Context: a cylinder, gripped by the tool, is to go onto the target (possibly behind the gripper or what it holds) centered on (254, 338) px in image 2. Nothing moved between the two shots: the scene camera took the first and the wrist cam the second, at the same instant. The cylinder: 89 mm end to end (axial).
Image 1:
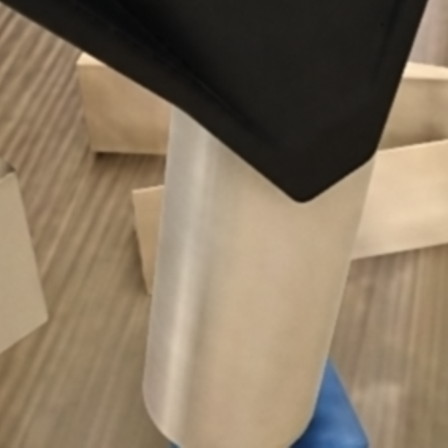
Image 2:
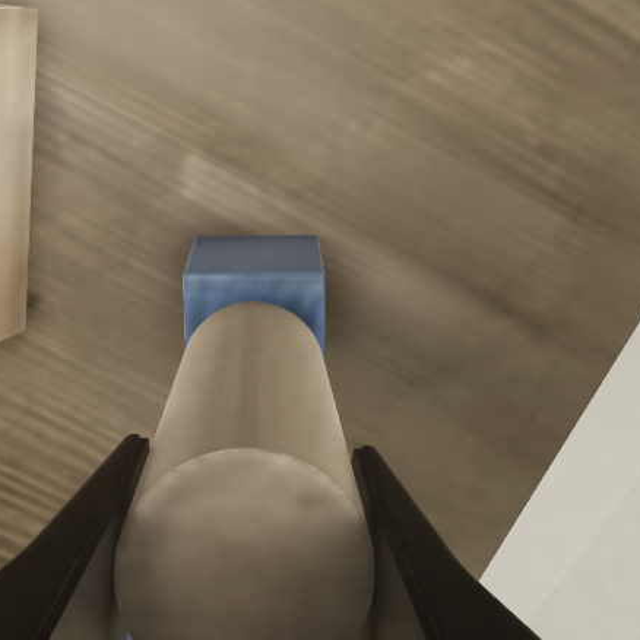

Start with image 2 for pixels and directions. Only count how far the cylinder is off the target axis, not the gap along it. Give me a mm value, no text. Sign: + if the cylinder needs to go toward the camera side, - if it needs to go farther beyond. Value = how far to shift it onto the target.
5.5
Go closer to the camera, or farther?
Closer.
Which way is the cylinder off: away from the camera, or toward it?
away
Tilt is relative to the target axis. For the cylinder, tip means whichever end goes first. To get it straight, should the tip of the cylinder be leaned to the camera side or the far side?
Lean it 9° to the camera side.
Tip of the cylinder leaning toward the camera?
No
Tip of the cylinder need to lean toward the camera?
Yes
